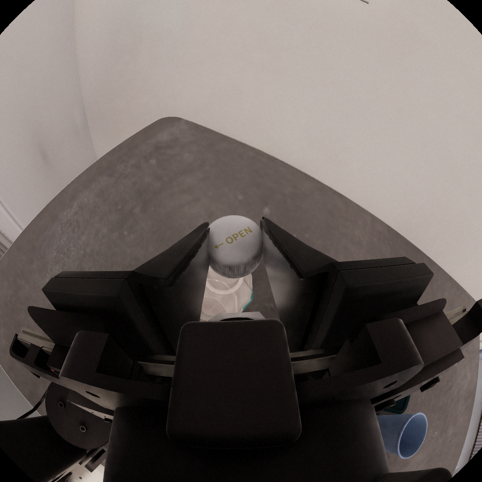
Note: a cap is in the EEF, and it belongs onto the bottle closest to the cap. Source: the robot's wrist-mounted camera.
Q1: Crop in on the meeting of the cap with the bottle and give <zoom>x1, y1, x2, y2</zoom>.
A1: <zoom>170, 200, 290, 320</zoom>
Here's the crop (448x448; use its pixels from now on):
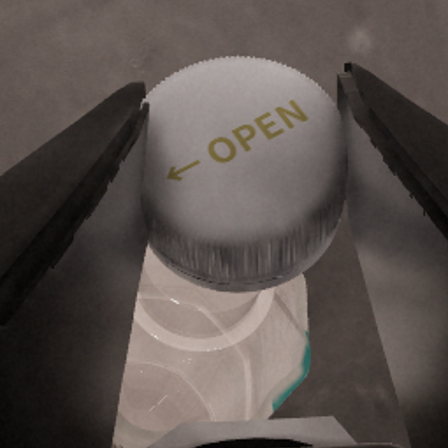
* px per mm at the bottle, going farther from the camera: 5.0
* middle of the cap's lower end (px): (239, 198)
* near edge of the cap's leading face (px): (206, 289)
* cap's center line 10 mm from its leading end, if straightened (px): (252, 165)
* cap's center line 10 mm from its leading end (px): (236, 162)
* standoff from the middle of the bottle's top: 31.4 mm
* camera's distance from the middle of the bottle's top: 14.9 cm
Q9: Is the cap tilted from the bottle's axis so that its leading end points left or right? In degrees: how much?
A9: 13° right
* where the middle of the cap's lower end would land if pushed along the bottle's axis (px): (209, 276)
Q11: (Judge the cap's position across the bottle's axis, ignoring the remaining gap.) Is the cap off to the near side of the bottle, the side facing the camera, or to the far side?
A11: near
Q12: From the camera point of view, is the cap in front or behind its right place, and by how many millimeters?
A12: In front, 5.2 mm
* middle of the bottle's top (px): (208, 248)
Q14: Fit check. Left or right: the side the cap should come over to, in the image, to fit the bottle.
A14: Left
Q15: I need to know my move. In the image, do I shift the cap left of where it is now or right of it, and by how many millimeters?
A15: Left of it, 2.0 mm
